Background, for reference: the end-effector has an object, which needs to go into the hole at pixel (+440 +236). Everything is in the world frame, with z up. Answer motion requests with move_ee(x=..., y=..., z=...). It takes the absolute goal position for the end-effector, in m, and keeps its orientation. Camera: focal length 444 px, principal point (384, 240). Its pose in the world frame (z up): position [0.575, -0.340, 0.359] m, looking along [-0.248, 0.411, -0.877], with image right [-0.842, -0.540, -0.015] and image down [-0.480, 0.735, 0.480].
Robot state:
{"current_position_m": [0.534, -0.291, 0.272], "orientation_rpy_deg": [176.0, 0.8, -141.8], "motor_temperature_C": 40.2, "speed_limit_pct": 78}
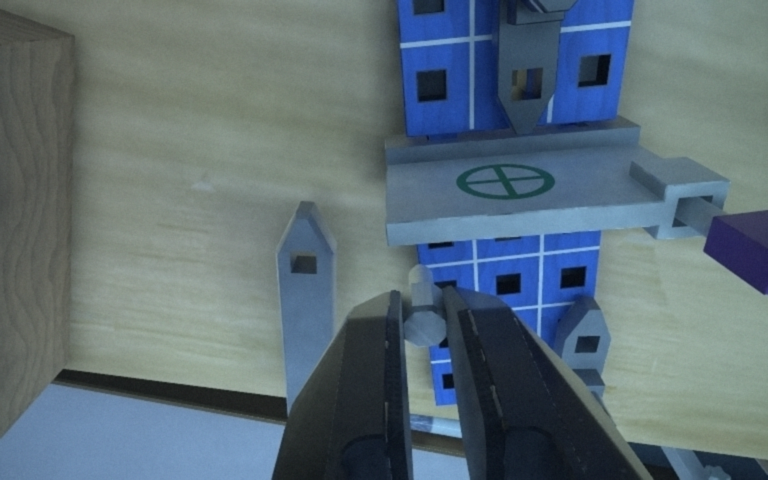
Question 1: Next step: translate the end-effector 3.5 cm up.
move_ee(x=0.534, y=-0.291, z=0.307)
